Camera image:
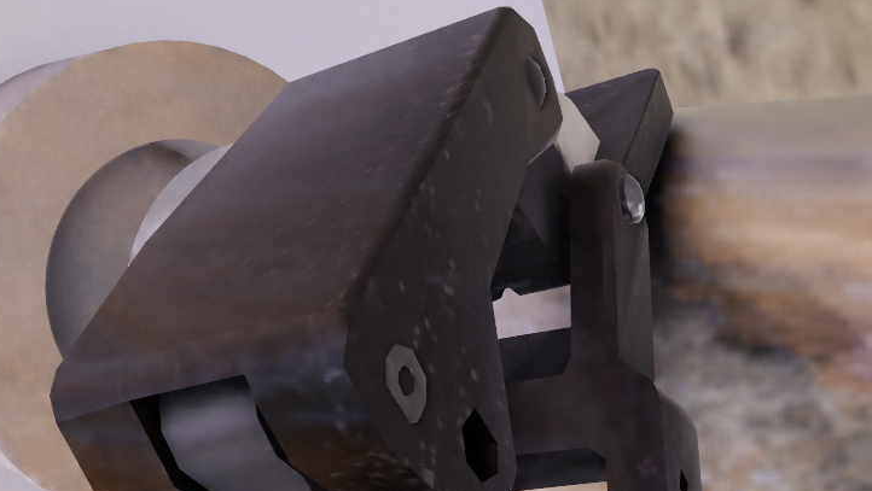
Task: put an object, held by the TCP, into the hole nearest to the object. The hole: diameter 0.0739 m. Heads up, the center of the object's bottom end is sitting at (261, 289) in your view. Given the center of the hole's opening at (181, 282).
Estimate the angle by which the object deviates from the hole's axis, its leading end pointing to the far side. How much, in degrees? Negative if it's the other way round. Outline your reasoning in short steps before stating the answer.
If it were straight, the object would be seen about 30° from end-on
It's seen about 30° from end-on
Its rear end leans 30 - 30 = 0°
Answer: 0

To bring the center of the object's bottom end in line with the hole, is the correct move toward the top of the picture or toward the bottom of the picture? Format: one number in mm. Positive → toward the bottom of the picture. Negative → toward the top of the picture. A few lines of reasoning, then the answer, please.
Leading end at (261, 289), hole at (181, 282)
Gap along the axis ≈ 34.5 mm
Pushed straight in, it lands at (194, 279)
Its miss has a component of 4.8 px toward the top of the picture
Scale that way ≈ 3.86 px/mm
Offset = 4.8 / 3.86 = 1.2 mm
Answer: 1.2

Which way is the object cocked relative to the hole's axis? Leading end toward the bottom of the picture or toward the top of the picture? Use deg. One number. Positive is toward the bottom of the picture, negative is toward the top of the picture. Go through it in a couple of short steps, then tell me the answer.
Leading end at (261, 289)
50 mm back along its center line: (381, 310)
If it were straight, that would be at (384, 306)
The difference has a component of 4.9 px toward the bottom of the picture
At about 4.93 px/mm, that's 4.9 / 4.93 = 1.0 mm
Its rear end leans asin(1.0 / 50) = 1° that way, so its leading end points toward the top of the picture
Answer: -1

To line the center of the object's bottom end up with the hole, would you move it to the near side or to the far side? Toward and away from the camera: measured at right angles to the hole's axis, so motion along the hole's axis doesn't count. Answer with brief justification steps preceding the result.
Leading end at (261, 289), hole at (181, 282)
Gap along the axis ≈ 34.5 mm
Pushed straight in, it lands at (194, 279)
Its miss has a component of 13.2 px to the far side
Scale that way ≈ 3.45 px/mm
Offset = 13.2 / 3.45 = 3.8 mm
Answer: Near side
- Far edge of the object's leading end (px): (382, 306)
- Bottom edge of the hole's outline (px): (160, 424)
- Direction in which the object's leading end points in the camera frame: [-0.48, -0.06, 0.87]
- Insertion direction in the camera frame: [-0.49, -0.04, 0.87]
